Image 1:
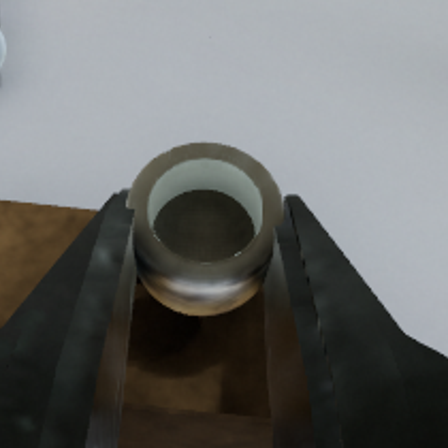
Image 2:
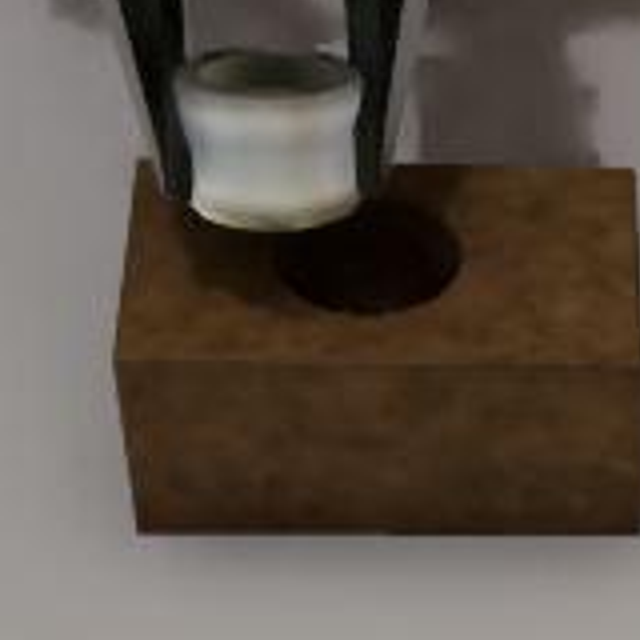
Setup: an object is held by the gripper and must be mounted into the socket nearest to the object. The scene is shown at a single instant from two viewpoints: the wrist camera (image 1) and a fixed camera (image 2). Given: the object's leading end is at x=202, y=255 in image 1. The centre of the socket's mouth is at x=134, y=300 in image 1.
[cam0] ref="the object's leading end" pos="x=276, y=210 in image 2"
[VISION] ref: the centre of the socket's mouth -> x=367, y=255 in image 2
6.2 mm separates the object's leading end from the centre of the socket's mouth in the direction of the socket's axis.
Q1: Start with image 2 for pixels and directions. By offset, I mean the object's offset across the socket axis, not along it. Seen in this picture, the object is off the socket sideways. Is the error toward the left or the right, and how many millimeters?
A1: Toward the left, 7 mm
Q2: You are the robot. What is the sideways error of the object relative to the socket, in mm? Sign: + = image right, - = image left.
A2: -7 mm
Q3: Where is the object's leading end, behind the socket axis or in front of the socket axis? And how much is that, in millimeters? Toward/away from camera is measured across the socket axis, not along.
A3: In front, 2 mm
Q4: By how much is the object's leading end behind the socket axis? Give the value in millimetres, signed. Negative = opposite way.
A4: -2
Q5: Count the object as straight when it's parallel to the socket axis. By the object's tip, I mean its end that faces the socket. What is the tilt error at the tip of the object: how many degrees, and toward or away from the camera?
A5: 19° toward the camera
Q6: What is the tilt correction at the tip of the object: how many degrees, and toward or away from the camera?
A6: 19° away from the camera
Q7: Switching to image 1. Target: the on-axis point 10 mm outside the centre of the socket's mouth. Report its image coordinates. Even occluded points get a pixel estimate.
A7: x=132, y=240
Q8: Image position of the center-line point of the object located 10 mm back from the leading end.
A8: x=205, y=216
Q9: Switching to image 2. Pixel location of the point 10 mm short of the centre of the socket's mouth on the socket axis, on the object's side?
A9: x=361, y=158
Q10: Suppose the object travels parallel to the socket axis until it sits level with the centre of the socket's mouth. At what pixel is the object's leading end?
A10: x=282, y=270
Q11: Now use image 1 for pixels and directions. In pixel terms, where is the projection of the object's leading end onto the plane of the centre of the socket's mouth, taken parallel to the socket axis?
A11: x=199, y=292
